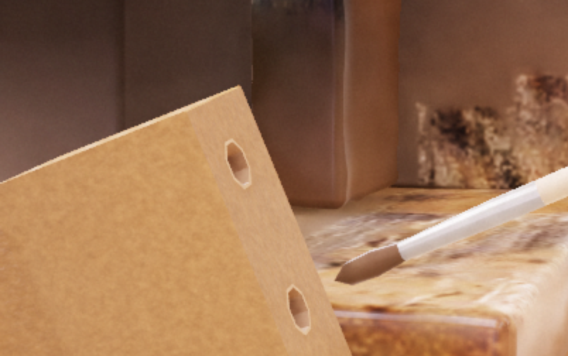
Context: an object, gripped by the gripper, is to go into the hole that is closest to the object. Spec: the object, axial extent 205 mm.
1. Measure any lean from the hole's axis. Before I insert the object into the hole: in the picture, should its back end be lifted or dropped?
Dropped
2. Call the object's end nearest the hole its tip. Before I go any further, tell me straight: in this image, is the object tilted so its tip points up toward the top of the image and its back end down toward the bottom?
No
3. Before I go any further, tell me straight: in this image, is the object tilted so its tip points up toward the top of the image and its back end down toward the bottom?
No
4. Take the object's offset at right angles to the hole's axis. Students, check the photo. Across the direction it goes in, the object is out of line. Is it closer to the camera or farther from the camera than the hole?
Farther
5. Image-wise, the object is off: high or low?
High
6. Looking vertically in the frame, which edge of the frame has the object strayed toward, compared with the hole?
The top edge
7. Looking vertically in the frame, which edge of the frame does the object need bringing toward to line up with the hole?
The bottom edge
